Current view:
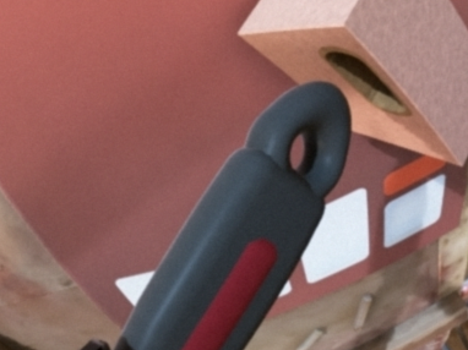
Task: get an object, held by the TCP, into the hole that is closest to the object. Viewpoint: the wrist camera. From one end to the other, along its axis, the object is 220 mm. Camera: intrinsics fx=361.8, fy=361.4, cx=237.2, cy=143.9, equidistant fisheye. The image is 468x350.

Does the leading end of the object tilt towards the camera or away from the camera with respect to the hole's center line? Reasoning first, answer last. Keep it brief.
If it were straight, the object would be seen about 73° from end-on
It's seen about 63° from end-on
Its rear end leans 73 - 63 = 10° towards the camera, so its leading end points away from the camera
Answer: away
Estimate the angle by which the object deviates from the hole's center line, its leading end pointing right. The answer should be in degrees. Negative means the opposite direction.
-3
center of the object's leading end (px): [333, 86]
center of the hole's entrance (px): [366, 83]
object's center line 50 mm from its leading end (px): [237, 256]
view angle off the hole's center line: 70 degrees
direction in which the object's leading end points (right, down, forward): [0.51, -0.84, 0.20]
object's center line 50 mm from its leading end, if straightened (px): [232, 247]
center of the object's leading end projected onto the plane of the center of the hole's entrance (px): [343, 69]
